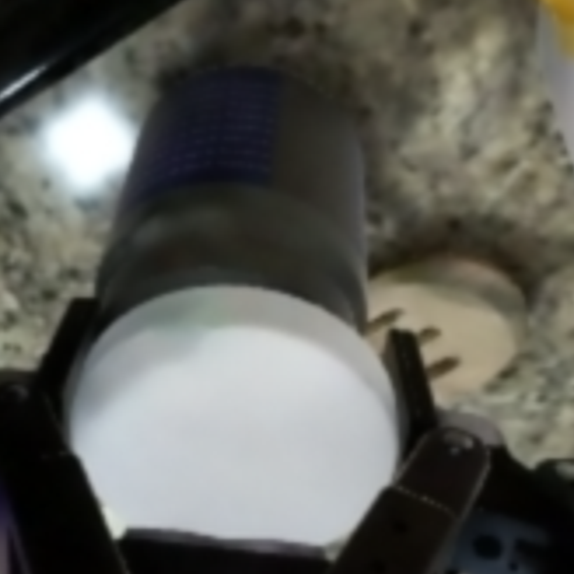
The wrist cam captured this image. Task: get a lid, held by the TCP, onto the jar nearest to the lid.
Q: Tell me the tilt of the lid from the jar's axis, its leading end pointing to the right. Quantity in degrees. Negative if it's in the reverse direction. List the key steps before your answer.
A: Leading end at (236, 413)
10 mm back along its center line: (232, 449)
If it were straight, that would be at (231, 454)
The difference has a component of 0.1 px to the right
At about 5.08 px/mm, that's 0.1 / 5.08 = 0.0 mm
Its back end leans asin(0.0 / 10) = 0° that way
Final answer: 0
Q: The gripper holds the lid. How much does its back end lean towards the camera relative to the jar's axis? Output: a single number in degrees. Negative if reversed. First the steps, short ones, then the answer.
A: If it were straight, the lid would be seen about 52° from end-on
It's seen about 45° from end-on
Its back end leans 52 - 45 = 7° nearer to the camera, so its leading end points further from the camera
Final answer: +7
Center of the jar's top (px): (222, 368)
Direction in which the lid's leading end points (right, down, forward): [0.06, -0.51, 0.86]
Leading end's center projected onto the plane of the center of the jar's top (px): (241, 371)
